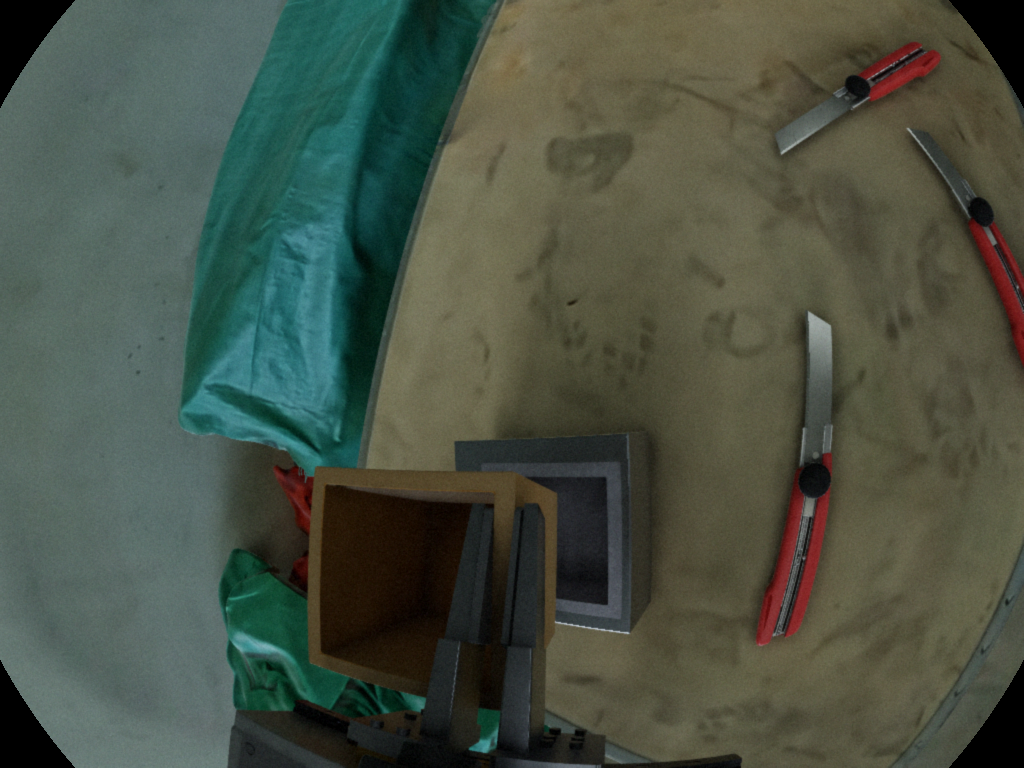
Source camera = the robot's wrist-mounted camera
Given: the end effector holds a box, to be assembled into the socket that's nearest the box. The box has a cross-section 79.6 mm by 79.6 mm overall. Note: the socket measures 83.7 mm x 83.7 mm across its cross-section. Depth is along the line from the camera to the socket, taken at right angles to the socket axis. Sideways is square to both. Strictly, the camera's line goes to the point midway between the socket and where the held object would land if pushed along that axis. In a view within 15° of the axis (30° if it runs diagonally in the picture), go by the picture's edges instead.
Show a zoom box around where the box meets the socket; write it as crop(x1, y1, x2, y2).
crop(180, 280, 630, 730)
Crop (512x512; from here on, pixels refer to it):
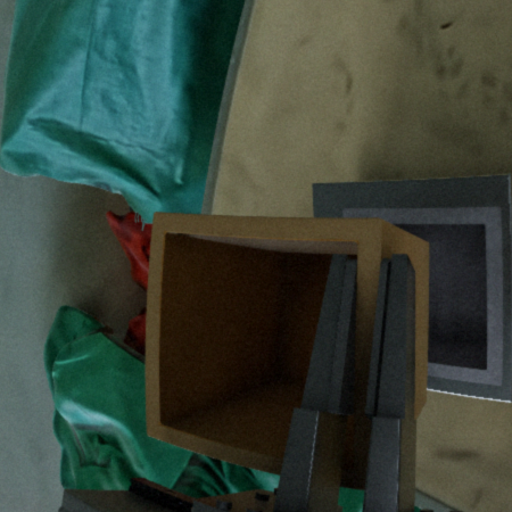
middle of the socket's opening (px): [417, 295]
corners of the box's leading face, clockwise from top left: [278, 239], [429, 241], [426, 402], [273, 386]
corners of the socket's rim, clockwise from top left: [355, 222], [485, 223], [486, 370], [361, 350]
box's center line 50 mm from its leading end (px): [309, 331]
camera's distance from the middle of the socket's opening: 26.8 cm
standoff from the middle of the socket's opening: 53 mm
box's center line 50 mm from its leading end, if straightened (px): [275, 350]
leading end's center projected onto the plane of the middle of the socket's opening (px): [401, 295]
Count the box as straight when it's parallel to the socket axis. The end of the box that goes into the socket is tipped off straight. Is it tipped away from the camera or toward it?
away
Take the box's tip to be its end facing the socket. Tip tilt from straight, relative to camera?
23° away from the camera.
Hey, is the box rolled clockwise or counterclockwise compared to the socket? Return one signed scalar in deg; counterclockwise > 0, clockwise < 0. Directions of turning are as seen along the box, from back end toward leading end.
1
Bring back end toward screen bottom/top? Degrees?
Toward screen bottom, 2°
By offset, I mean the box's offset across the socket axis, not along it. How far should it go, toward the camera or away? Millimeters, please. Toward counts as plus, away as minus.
+10 mm
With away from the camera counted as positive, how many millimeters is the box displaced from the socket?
10 mm
